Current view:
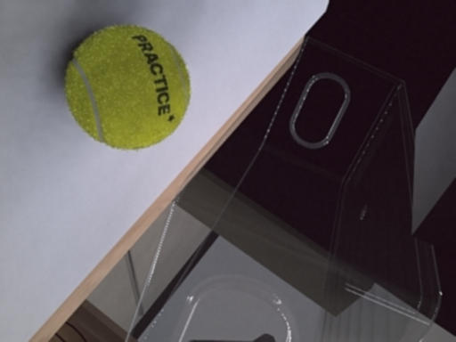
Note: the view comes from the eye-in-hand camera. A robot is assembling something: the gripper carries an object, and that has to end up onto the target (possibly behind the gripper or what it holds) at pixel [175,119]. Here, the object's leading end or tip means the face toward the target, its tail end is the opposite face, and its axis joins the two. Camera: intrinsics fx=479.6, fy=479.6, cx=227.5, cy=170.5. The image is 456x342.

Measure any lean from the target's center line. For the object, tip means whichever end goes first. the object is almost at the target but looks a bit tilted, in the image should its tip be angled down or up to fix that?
its tip should be angled up.

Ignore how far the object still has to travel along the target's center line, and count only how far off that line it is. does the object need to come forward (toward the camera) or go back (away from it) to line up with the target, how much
forward, 11 mm

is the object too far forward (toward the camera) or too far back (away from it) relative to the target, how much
too far back, 11 mm

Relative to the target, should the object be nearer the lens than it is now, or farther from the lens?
Nearer

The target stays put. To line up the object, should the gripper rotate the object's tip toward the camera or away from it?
Rotate the tip 8° away from the camera.
